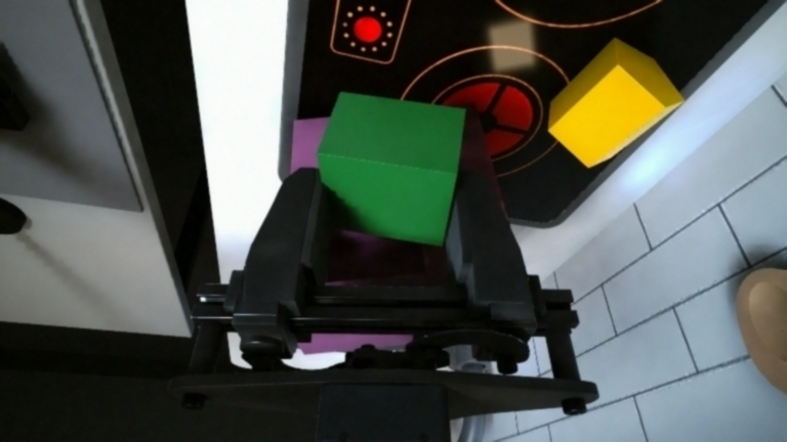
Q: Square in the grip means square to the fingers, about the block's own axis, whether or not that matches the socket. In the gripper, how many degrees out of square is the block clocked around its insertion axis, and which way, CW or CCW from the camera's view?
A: 10.0° CW
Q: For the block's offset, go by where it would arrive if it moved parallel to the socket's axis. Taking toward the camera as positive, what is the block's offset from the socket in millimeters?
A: 1.5 mm
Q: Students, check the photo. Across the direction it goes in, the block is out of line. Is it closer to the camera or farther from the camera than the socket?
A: Closer
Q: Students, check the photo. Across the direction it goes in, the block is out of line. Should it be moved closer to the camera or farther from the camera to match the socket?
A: Farther
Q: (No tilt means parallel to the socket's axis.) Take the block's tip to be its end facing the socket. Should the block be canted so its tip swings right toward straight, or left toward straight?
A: Right
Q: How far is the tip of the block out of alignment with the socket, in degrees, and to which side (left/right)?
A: 3.8 degrees, left
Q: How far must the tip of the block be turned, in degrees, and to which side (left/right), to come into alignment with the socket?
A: 3.8 degrees, right
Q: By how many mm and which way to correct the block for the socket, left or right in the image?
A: 9.5 mm left
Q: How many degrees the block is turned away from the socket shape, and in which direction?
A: 15.3° clockwise
